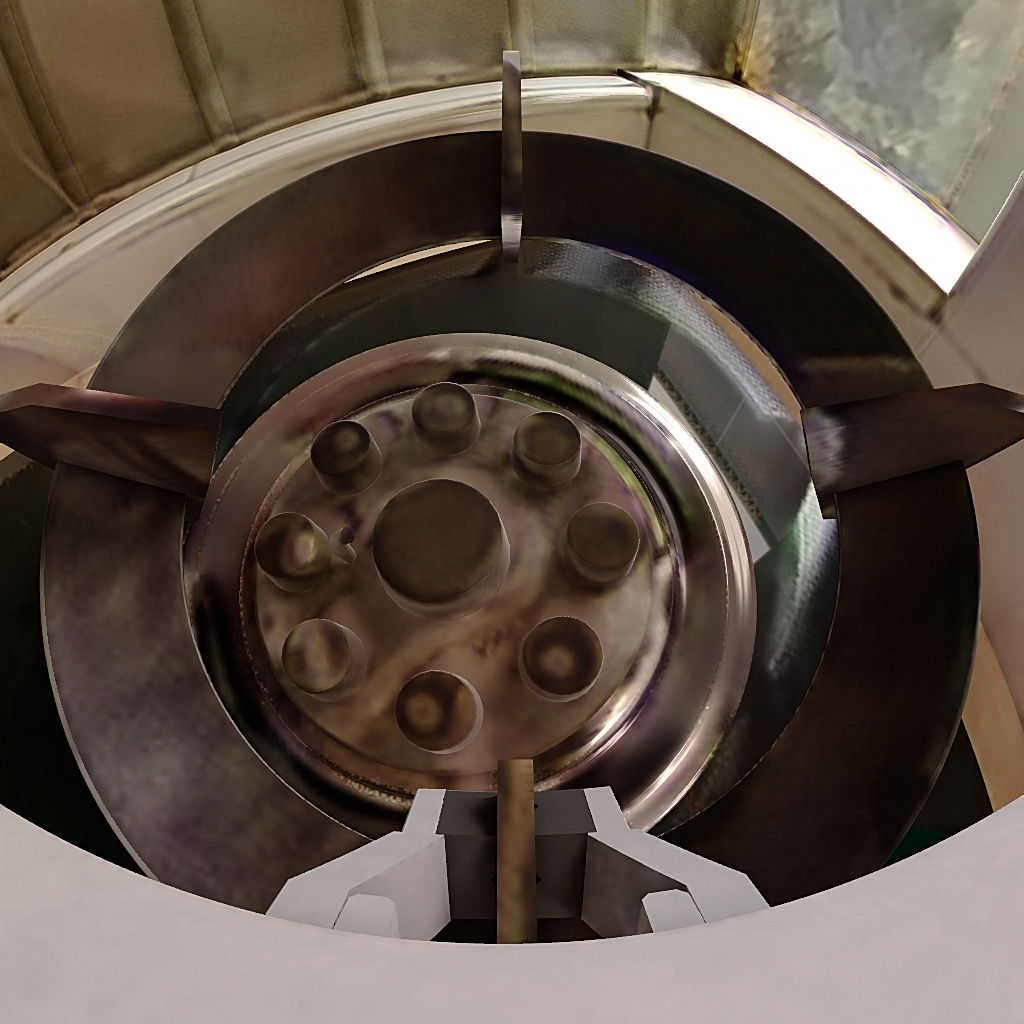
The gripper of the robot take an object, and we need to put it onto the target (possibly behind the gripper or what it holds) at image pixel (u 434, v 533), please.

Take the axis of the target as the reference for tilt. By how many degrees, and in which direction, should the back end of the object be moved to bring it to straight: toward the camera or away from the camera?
6°, away from the camera

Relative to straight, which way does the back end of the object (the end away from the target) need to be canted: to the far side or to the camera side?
Far side

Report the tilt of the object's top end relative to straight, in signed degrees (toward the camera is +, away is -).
+6°

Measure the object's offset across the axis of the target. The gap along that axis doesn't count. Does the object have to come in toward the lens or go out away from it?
out

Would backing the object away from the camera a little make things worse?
No

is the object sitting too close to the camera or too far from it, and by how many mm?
too close to the camera, 5.0 mm

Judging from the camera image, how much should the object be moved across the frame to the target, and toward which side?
23.2 mm toward the left

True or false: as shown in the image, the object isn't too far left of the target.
True

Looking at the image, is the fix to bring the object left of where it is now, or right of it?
The fix is to bring it left.
